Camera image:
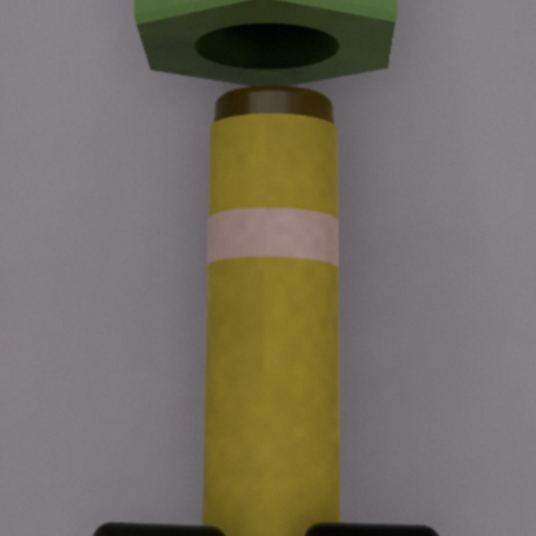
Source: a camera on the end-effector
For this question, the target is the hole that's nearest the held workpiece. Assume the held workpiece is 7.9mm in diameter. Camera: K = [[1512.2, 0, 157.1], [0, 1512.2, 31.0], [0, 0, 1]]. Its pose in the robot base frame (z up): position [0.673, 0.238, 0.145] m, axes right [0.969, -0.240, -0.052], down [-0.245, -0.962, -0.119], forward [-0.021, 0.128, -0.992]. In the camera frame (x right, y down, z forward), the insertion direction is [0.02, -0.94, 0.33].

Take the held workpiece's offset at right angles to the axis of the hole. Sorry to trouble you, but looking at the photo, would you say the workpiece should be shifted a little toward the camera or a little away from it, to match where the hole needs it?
toward

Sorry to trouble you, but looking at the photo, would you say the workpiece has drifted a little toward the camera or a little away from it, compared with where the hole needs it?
away

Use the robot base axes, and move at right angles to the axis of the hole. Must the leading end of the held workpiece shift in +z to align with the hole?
Yes

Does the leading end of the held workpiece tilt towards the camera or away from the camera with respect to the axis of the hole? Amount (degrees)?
Towards, 1°

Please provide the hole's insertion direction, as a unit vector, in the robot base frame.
[0.25, 0.94, -0.22]

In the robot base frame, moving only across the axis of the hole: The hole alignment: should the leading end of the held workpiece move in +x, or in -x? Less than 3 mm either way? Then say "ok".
ok

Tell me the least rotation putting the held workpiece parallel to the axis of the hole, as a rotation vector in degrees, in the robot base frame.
[-1, 0, 0]

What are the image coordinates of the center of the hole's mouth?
(266, 47)

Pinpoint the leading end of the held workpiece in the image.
(273, 99)

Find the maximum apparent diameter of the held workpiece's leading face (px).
120 px

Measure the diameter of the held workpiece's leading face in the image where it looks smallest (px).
31 px

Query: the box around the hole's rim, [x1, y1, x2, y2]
[194, 23, 339, 69]

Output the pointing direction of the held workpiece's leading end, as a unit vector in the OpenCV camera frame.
[0.03, -0.95, 0.31]

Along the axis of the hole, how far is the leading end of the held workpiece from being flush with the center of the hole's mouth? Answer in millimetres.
3 mm

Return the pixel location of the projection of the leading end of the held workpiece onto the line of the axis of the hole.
(266, 88)

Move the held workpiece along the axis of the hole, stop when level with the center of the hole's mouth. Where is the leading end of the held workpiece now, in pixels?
(273, 58)

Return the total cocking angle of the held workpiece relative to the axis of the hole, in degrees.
1°
